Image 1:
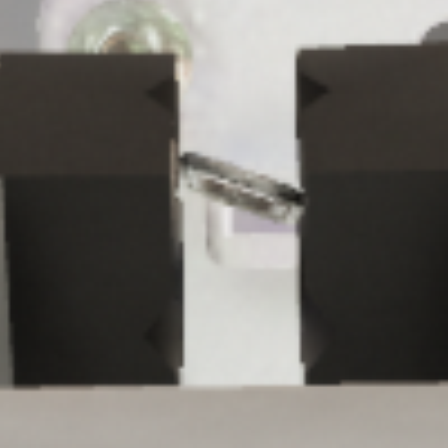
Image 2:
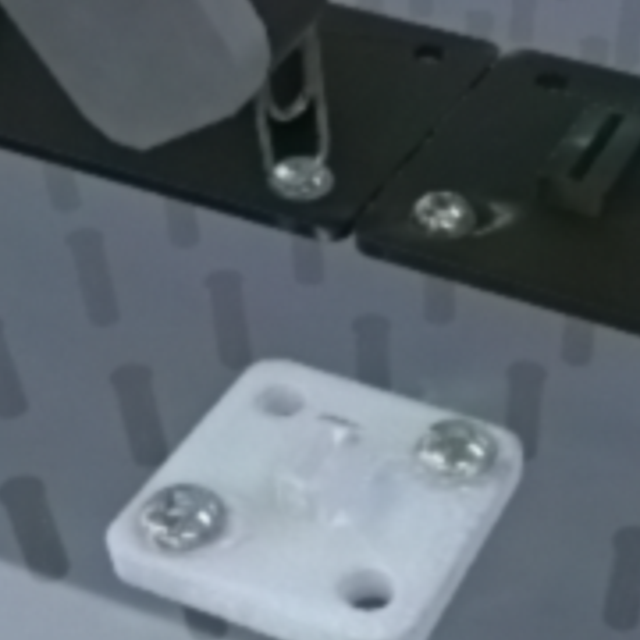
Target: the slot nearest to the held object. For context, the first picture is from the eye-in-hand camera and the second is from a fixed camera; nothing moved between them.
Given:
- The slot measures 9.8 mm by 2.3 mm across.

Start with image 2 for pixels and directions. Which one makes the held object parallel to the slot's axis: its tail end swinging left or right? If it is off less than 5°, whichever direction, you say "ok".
ok

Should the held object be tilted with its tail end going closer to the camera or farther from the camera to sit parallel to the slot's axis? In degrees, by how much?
4.8° farther

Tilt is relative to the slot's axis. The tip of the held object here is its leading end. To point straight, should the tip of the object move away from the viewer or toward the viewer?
toward

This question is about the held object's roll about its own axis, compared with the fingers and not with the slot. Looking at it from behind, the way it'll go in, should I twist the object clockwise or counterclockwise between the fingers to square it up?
counterclockwise

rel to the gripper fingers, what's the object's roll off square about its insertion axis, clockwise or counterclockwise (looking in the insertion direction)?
clockwise

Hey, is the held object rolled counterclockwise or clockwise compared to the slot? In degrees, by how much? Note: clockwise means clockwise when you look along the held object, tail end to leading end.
21.0° clockwise

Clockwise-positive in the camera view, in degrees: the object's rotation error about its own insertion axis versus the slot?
21.0°

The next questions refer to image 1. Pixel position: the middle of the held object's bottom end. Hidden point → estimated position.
(237, 201)

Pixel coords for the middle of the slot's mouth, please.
(288, 218)

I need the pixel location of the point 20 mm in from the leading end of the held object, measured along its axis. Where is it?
(236, 187)

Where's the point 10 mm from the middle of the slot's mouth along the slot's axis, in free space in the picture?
(277, 216)

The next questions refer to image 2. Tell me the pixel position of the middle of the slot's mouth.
(321, 450)

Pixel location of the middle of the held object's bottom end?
(302, 187)

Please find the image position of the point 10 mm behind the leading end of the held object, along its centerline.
(289, 93)

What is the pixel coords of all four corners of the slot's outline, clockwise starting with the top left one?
(331, 423), (348, 428), (310, 479), (293, 473)

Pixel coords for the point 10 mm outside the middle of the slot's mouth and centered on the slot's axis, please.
(315, 385)

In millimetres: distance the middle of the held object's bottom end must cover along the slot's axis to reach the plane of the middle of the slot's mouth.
34.8 mm

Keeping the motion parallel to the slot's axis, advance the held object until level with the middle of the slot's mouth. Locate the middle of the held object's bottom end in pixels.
(326, 448)

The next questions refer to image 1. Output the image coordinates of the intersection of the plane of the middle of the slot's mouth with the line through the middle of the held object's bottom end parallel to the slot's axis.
(281, 213)

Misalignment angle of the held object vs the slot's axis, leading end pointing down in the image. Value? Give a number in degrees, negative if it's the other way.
0.7

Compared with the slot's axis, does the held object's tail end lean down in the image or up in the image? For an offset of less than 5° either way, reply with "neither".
neither
